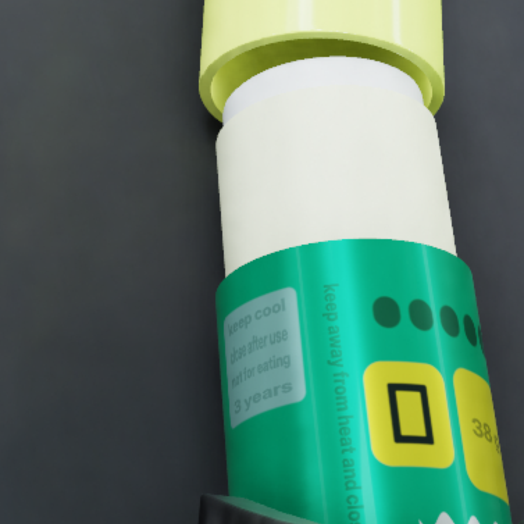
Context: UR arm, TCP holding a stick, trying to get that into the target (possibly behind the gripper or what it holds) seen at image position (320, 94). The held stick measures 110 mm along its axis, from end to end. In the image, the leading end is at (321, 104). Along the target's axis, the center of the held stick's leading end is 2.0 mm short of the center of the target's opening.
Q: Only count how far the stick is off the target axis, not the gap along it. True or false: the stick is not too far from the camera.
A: True

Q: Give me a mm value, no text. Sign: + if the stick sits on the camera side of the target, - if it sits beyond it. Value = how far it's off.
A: 0.9
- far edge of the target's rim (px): (319, 144)

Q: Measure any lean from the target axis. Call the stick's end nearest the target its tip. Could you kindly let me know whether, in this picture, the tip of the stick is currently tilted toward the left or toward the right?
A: The tip is tilted toward the left.

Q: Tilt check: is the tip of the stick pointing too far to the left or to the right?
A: left
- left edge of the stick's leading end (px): (222, 112)
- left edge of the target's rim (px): (210, 92)
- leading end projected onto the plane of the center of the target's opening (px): (321, 90)
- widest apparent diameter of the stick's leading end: 200 px
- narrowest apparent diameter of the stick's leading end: 95 px
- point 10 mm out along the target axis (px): (319, 165)
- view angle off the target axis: 61 deg
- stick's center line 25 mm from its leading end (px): (342, 291)
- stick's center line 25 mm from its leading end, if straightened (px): (319, 292)

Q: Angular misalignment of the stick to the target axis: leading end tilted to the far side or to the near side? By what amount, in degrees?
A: 0 deg
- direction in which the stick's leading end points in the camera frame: [-0.02, -0.85, 0.53]
